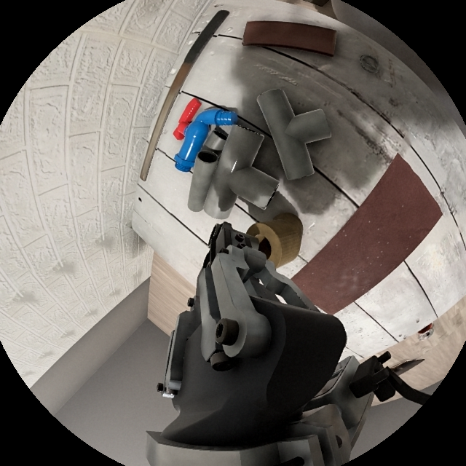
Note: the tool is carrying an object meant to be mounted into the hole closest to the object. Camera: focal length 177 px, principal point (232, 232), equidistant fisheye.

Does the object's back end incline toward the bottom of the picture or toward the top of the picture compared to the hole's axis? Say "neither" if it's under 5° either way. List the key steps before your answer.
Leading end at (253, 249)
30 mm back along its center line: (221, 238)
If it were straight, that would be at (225, 257)
The difference has a component of 20.3 px toward the top of the picture
At about 1.25 px/mm, that's 20.3 / 1.25 = 16.2 mm
Its back end leans asin(16.2 / 30) = 33° that way, so its leading end points toward the bottom of the picture
Answer: Up
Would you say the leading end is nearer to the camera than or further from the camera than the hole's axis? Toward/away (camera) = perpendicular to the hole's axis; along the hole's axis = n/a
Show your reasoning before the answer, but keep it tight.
Leading end at (253, 249), hole at (260, 248)
Gap along the axis ≈ 6.8 mm
Pushed straight in, it lands at (258, 247)
Its miss has a component of 2.0 px further from the camera
Scale that way ≈ 0.78 px/mm
Offset = 2.0 / 0.78 = 2.6 mm
Answer: Further
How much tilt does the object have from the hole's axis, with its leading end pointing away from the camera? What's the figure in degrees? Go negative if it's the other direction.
-17
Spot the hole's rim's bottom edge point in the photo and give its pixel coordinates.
(264, 261)
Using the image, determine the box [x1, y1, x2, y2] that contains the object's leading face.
[247, 237, 259, 261]
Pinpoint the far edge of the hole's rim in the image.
(252, 250)
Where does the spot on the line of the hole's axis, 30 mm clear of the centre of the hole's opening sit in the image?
(234, 256)
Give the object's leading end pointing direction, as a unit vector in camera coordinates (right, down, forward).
[0.92, 0.33, 0.23]
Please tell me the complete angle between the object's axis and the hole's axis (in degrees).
36
